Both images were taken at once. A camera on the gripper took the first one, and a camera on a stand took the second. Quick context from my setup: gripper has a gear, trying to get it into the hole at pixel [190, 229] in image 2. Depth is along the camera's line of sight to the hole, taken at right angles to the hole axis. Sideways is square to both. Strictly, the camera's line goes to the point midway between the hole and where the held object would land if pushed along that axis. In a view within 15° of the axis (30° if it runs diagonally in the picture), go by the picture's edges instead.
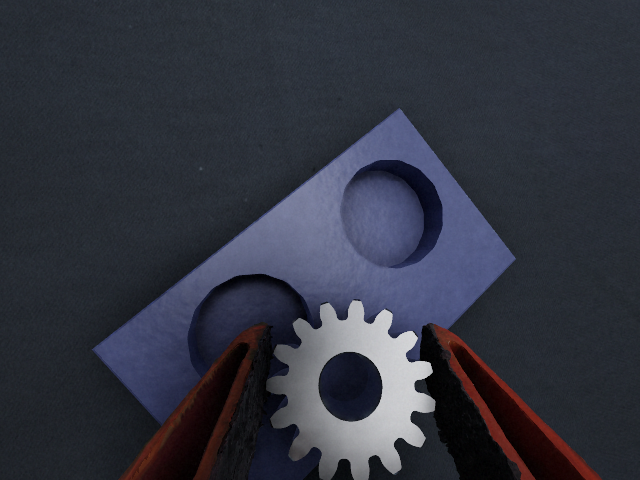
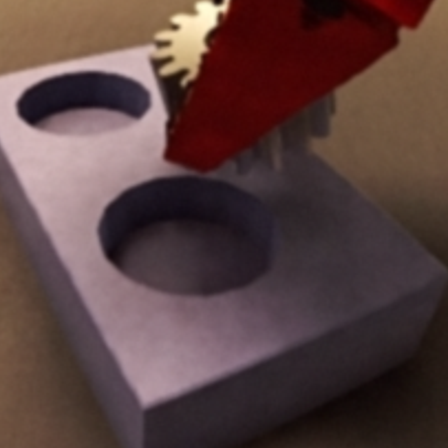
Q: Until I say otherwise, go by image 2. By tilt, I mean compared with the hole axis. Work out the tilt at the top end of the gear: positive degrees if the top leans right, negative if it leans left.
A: -14°

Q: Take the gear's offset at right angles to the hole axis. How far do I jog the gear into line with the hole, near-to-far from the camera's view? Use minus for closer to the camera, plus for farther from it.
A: -27.4 mm

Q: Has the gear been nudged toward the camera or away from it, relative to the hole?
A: Away from it

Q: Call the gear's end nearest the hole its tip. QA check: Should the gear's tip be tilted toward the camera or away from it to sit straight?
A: The tip should be tilted 11° toward the camera.

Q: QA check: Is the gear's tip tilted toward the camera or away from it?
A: The tip is tilted 11° away from the camera.

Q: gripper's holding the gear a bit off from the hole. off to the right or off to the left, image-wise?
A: to the right

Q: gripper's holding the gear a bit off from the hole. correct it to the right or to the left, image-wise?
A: to the left
